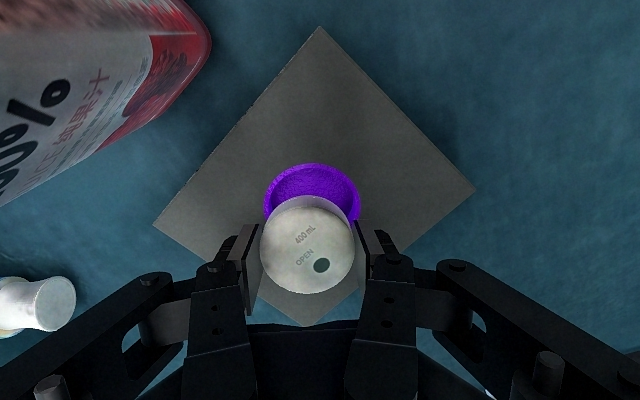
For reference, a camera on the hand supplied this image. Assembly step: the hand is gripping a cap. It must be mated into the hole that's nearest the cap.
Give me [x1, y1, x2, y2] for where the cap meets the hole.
[210, 100, 390, 280]
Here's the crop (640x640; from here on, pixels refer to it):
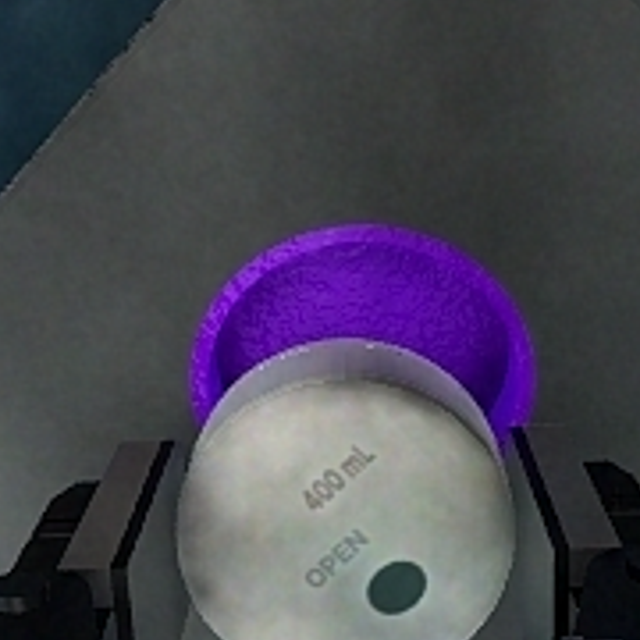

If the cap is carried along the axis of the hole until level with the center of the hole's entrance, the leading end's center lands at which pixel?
(347, 434)

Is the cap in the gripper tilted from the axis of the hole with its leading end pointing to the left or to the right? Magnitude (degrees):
0°

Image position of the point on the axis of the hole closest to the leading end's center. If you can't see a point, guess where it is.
(363, 436)

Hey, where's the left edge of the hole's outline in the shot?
(208, 386)

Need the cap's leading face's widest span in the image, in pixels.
309

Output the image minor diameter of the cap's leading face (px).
286

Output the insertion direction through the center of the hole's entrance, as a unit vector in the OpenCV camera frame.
[-0.02, -0.44, 0.90]

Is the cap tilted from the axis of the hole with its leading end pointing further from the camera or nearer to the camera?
further

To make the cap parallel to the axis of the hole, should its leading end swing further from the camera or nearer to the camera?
nearer

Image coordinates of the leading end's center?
(347, 486)

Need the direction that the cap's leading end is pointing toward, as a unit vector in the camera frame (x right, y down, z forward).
[-0.03, -0.28, 0.96]

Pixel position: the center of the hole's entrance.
(363, 387)

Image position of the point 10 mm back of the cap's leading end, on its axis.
(346, 516)

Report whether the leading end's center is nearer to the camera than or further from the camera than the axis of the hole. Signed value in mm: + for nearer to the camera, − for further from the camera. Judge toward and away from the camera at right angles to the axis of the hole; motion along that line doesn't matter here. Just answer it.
-7.5

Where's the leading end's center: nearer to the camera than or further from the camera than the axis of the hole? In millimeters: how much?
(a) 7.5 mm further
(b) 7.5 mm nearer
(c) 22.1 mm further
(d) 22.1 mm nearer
a

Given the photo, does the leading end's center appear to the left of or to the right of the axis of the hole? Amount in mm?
2.1 mm left

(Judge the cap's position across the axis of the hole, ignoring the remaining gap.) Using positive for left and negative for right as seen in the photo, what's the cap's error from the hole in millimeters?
+2.1 mm

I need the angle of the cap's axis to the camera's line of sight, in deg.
22

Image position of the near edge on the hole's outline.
(364, 241)

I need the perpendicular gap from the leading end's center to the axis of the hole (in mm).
7.8
